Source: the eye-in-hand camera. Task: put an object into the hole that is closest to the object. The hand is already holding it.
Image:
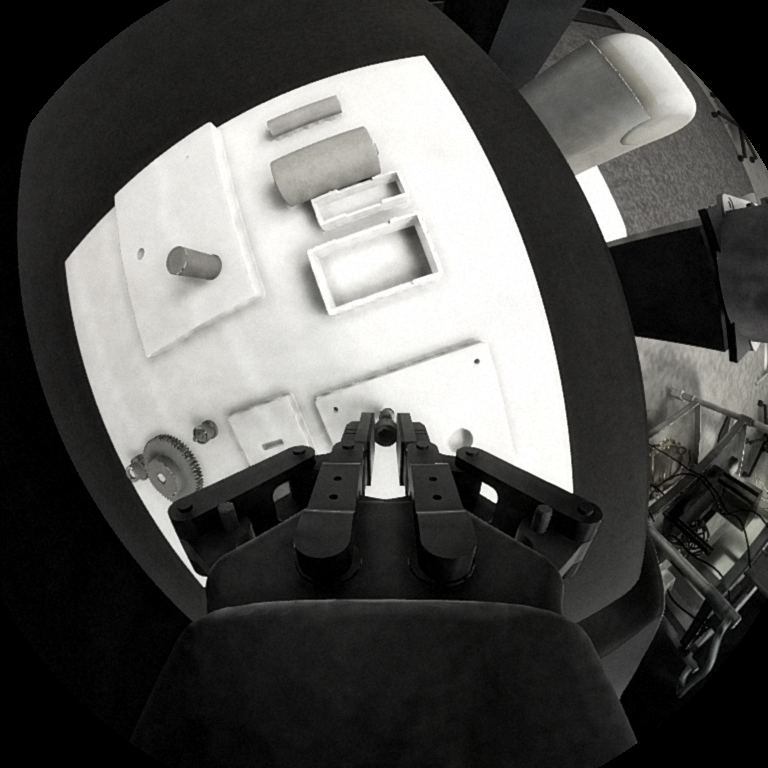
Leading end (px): [386, 415]
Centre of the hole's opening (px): [387, 414]
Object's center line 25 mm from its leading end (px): [385, 433]
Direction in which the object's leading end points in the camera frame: [0.03, -0.27, 0.96]
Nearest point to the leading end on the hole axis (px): [386, 418]

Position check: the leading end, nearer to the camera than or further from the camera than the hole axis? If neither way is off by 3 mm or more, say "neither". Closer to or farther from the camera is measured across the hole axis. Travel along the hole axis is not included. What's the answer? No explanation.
neither

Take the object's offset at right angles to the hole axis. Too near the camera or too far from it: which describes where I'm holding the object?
Too near the camera.

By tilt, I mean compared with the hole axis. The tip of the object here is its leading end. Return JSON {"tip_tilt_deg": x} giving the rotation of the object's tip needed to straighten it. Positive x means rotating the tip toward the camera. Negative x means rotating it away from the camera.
{"tip_tilt_deg": -3}

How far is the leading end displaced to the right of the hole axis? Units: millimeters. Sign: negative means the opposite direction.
-0.3

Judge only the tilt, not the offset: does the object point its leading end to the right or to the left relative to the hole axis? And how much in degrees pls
0°

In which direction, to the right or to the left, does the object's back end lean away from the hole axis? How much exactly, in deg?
0°
